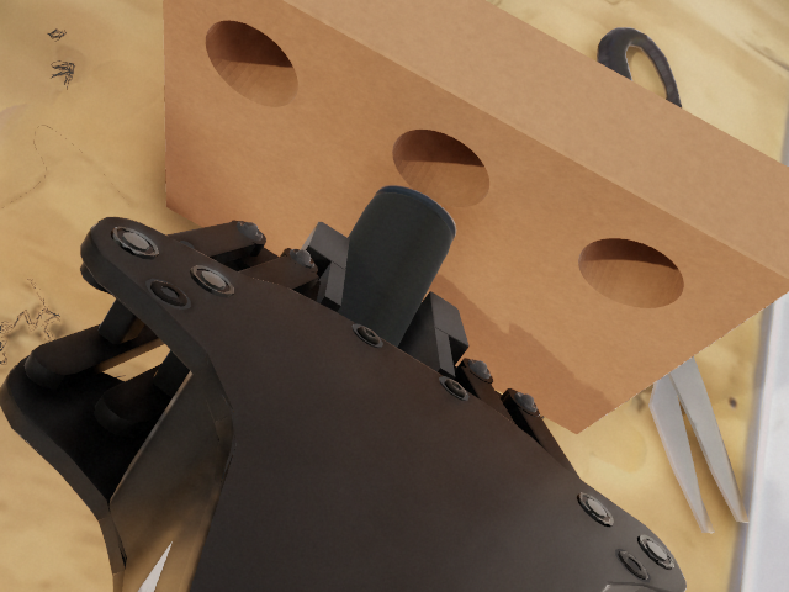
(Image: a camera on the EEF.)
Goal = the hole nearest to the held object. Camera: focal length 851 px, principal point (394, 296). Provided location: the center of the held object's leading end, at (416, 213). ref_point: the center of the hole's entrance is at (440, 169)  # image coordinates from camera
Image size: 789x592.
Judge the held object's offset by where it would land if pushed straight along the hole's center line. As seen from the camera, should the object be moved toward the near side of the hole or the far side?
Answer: near
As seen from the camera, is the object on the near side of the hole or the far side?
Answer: far
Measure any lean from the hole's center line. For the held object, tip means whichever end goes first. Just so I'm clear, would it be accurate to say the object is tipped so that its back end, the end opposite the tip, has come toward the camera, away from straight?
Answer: No
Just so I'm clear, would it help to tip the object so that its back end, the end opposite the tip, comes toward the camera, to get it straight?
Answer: Yes
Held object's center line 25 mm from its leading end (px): (362, 308)
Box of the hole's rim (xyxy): [392, 129, 489, 207]
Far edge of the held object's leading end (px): (406, 230)
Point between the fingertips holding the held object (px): (369, 294)
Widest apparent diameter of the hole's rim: 106 px
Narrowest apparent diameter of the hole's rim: 65 px
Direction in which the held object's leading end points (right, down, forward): [0.45, -0.82, 0.36]
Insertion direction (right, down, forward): [0.43, -0.77, 0.48]
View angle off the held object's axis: 64°
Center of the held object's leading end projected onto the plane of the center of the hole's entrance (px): (437, 175)
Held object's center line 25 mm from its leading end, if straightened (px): (364, 302)
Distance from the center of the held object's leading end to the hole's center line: 2.3 mm
